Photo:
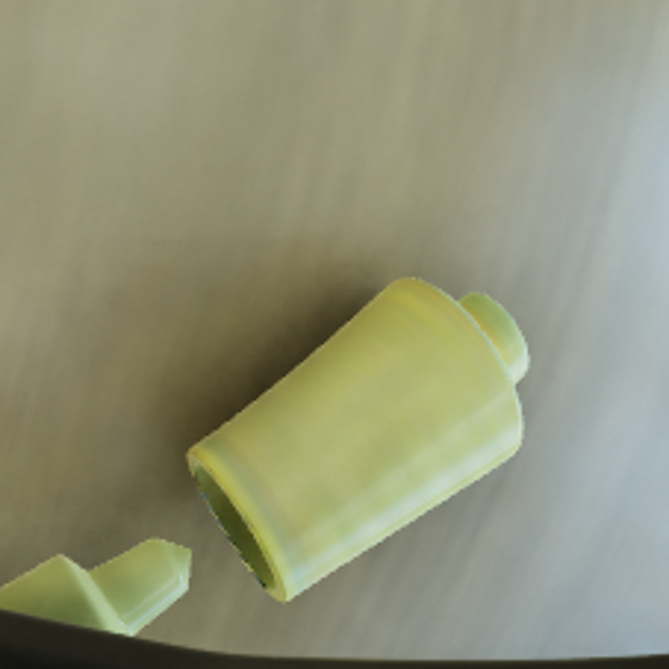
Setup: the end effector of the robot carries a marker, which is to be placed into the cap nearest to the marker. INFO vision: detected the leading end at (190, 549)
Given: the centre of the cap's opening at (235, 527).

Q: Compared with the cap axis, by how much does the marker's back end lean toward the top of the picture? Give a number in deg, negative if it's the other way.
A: -1.3

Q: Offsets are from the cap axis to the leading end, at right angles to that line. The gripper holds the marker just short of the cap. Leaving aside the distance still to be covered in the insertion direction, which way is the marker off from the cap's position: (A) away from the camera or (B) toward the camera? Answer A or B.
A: B

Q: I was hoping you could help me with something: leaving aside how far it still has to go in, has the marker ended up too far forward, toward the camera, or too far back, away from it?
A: forward

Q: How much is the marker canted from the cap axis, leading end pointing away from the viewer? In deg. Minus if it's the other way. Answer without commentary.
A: 0.8

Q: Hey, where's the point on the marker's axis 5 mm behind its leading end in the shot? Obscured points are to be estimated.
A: (139, 584)

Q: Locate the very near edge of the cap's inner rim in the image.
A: (244, 521)

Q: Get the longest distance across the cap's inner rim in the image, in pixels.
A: 148 px

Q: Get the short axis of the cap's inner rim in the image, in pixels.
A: 21 px

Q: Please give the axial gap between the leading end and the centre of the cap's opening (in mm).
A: 5 mm

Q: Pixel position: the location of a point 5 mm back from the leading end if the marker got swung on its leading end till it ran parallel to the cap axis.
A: (139, 583)

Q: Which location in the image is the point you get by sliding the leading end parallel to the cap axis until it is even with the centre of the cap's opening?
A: (236, 518)

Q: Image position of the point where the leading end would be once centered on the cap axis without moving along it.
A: (190, 557)

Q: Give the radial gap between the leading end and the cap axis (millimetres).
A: 4 mm
